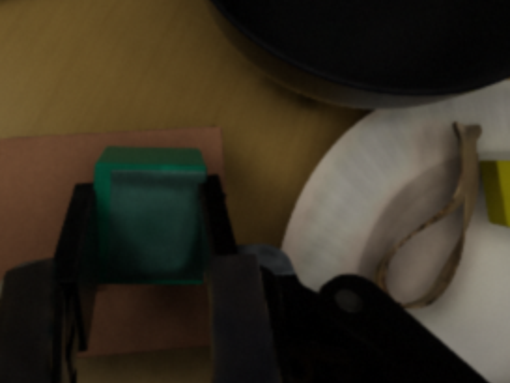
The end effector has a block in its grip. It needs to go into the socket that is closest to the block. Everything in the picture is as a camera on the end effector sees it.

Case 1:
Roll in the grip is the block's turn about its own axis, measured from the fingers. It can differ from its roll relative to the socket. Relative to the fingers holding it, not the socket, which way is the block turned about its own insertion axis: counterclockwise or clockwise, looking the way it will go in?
Clockwise

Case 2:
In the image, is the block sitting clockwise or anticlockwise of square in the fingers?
clockwise

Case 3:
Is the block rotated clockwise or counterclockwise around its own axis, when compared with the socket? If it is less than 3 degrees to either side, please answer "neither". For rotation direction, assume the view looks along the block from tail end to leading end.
Clockwise

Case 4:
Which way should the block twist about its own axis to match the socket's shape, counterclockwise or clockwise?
Counterclockwise

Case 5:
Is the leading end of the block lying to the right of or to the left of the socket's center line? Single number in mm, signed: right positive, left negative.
+2.4

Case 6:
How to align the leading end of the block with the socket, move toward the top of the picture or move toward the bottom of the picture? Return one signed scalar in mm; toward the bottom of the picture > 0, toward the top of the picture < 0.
+13.5

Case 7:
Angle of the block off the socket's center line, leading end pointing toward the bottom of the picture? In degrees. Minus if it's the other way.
-9

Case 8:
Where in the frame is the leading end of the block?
(151, 197)

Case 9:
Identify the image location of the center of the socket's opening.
(144, 231)

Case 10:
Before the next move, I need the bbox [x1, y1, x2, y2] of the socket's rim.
[92, 174, 197, 292]

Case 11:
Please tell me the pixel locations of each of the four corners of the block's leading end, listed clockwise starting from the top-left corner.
(105, 145), (200, 148), (197, 248), (101, 247)

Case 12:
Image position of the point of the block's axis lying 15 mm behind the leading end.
(150, 212)

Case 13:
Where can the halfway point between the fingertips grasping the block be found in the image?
(149, 204)

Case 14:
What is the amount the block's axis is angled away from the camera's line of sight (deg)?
18

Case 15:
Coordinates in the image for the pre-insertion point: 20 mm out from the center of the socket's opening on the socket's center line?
(142, 246)

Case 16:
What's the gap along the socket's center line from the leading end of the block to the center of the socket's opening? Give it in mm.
Hard to tell from nearly end-on: about 5 to 23 mm. A look from the side would settle it.

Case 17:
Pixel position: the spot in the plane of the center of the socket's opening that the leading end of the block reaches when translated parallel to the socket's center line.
(151, 192)
